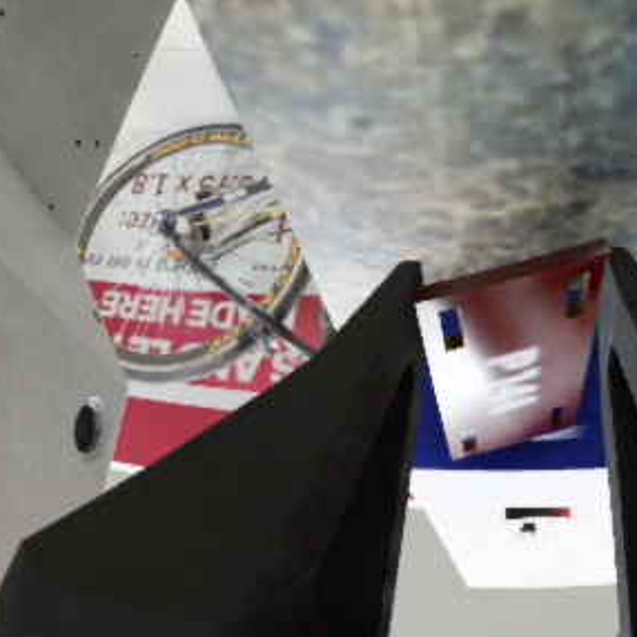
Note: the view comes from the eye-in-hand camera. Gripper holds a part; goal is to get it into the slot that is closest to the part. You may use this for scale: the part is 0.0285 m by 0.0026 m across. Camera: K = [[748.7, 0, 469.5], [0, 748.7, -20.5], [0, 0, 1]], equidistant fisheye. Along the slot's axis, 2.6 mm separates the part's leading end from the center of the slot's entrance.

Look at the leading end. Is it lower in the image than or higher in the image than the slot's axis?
lower
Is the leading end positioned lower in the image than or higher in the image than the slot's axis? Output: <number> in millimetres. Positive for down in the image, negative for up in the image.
2.1
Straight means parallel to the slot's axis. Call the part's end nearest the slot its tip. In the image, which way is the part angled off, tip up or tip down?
Tip down
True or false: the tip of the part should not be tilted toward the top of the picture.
False
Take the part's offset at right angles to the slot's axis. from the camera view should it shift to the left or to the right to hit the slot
to the right
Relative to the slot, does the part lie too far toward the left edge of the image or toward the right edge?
It lies too far toward the left edge.
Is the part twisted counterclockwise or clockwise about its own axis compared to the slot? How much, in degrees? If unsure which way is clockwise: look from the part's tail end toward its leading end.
counterclockwise, 17 degrees
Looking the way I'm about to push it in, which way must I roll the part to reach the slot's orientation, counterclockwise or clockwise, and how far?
Clockwise, 17°.
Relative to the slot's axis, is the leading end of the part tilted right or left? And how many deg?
right, 1 degree
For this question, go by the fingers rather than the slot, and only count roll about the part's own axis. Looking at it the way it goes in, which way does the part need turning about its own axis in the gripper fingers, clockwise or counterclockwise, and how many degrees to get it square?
18° clockwise
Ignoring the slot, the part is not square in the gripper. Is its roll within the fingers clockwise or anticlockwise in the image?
Anticlockwise
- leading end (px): (511, 439)
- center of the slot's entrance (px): (523, 433)
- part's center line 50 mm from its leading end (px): (512, 355)
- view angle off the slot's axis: 15 degrees
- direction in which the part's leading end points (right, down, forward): [0.04, 0.79, 0.61]
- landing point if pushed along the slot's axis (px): (511, 442)
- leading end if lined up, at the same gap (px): (523, 430)
